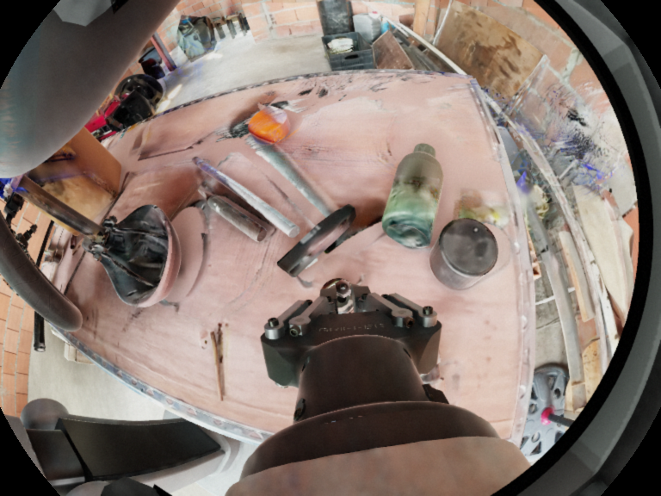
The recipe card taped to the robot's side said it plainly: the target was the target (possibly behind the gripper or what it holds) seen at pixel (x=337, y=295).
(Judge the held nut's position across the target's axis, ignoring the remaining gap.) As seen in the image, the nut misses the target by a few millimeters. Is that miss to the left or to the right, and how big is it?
To the right, 6.9 mm
